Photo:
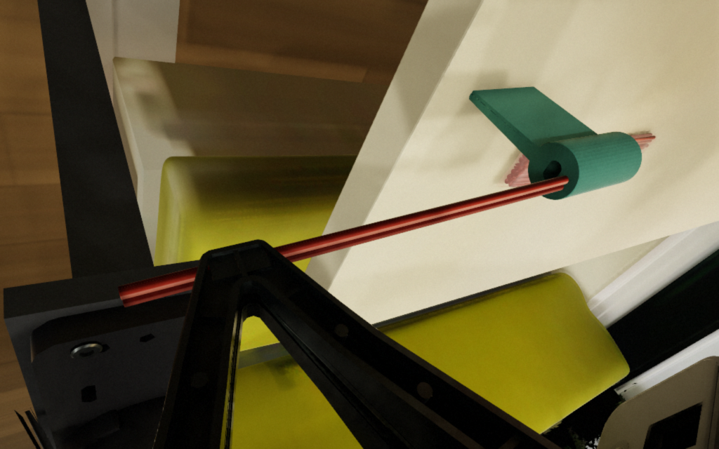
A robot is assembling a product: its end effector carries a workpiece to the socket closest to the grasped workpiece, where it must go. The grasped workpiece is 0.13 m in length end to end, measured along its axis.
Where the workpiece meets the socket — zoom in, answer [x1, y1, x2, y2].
[480, 120, 590, 230]
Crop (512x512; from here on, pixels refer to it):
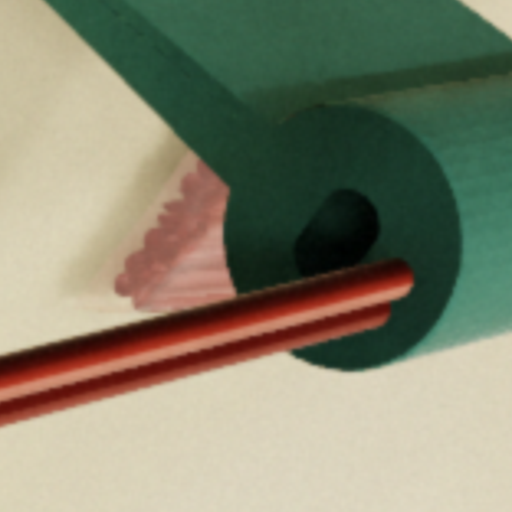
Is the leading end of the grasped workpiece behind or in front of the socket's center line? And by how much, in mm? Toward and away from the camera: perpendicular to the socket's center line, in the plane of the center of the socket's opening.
In front, 4 mm
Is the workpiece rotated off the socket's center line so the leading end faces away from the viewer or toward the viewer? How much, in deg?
Toward, 3.4°
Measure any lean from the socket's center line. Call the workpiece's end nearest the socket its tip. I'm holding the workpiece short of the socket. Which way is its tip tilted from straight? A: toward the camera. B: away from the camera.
A
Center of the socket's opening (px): (335, 239)
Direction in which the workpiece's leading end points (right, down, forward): [0.88, -0.22, 0.42]
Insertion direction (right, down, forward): [0.86, -0.20, 0.47]
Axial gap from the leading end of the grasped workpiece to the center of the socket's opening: 2 mm
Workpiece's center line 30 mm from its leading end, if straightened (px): (84, 364)
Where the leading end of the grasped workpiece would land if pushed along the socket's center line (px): (399, 288)
